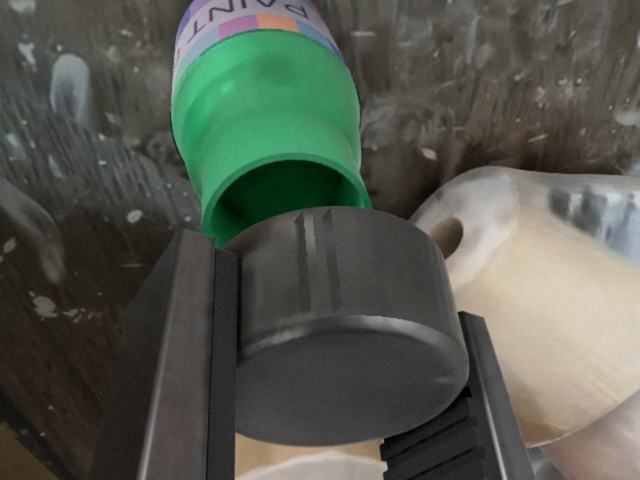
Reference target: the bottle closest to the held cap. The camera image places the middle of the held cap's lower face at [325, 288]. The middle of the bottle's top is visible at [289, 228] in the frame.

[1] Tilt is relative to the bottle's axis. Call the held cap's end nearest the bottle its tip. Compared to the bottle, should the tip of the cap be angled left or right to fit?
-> Left.
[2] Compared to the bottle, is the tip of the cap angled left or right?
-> Right.
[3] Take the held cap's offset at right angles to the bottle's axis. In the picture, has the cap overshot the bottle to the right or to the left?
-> It has overshot to the right.
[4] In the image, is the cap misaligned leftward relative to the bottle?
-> No
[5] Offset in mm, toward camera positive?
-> -1.8 mm
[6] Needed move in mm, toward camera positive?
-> 1.8 mm
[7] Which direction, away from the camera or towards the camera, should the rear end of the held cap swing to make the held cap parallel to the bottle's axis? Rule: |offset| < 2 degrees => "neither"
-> Towards
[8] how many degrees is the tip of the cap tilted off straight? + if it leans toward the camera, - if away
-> +11°
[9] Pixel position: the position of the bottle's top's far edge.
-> [304, 290]
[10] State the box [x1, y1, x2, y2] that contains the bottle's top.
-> [203, 153, 372, 291]
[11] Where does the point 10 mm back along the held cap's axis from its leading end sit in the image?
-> [331, 347]
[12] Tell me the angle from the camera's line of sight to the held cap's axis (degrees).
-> 54
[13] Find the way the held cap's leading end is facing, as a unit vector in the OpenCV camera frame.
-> [-0.08, -0.76, 0.65]
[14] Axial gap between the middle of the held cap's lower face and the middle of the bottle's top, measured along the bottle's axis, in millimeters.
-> 14.1 mm
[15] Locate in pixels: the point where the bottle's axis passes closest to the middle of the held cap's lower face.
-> [300, 284]
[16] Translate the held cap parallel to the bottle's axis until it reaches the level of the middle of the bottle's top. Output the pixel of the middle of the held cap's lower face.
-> [311, 231]
